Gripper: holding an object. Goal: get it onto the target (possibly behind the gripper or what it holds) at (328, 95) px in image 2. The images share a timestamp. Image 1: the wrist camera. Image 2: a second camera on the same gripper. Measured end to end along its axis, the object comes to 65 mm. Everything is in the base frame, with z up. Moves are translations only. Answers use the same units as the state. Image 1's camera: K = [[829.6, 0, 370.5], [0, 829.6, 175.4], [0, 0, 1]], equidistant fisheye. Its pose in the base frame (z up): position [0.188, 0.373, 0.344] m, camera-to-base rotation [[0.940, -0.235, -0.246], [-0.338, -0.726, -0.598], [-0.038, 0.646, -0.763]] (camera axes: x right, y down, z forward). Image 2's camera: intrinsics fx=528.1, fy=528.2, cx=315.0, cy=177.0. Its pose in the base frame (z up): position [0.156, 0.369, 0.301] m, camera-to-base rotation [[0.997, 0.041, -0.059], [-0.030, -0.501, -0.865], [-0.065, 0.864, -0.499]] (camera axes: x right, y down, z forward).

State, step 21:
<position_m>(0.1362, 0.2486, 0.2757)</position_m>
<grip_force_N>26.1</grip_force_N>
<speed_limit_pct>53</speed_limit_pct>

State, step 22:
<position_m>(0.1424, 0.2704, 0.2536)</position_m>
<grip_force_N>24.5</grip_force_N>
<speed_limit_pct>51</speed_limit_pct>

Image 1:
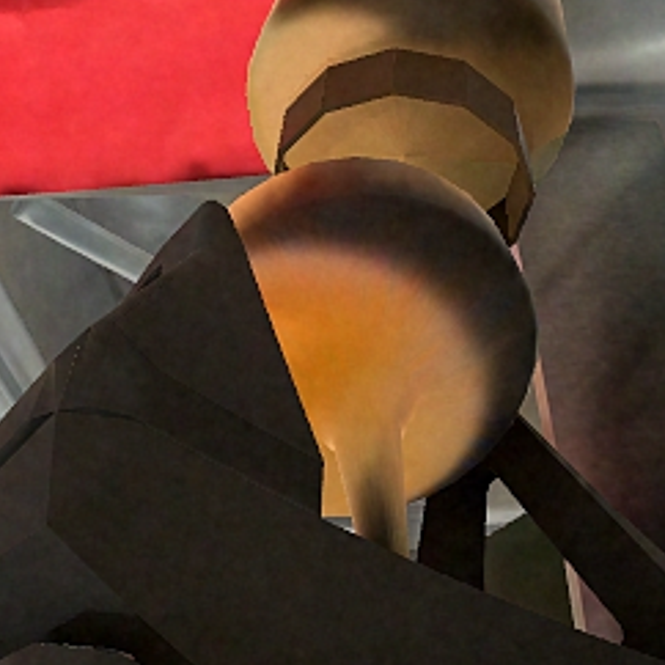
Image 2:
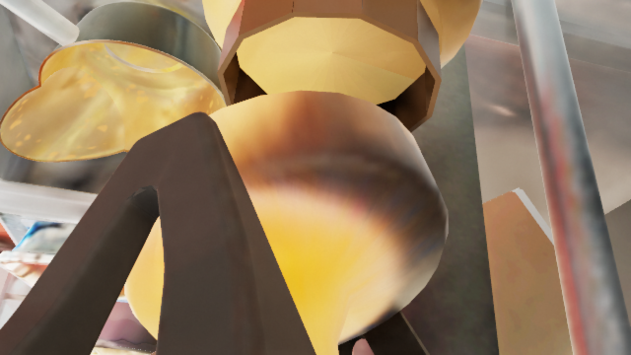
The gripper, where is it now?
(0.1424, 0.2704, 0.2536)

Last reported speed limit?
51%

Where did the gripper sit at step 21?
(0.1362, 0.2486, 0.2757)

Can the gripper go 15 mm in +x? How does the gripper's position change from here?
(0.0150, 0.0000, 0.0000)
